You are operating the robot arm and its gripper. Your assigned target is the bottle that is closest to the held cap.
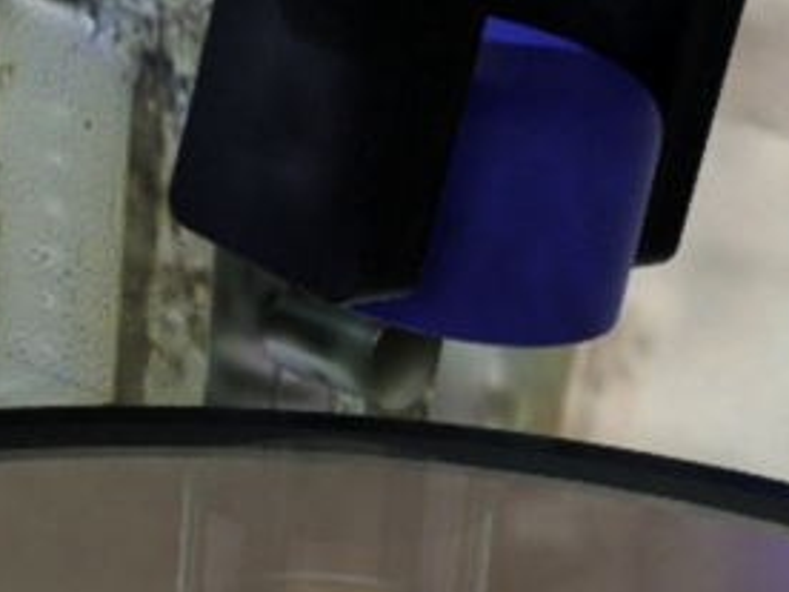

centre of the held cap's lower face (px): [437, 275]
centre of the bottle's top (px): [339, 488]
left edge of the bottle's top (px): [183, 475]
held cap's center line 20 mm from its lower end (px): [491, 49]
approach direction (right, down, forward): [-0.09, 0.96, 0.27]
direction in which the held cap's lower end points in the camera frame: [-0.22, 0.92, 0.32]
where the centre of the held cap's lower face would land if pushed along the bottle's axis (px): [421, 458]

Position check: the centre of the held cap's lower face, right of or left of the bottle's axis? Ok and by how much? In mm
right, 6.6 mm

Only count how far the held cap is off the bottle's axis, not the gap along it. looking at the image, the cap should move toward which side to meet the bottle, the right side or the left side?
the left side

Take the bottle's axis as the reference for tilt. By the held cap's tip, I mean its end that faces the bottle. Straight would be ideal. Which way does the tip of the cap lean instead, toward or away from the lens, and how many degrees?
Away from the lens, 4°

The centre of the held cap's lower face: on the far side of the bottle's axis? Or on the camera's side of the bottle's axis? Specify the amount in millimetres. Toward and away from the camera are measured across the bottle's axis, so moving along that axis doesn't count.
far side, 9.5 mm
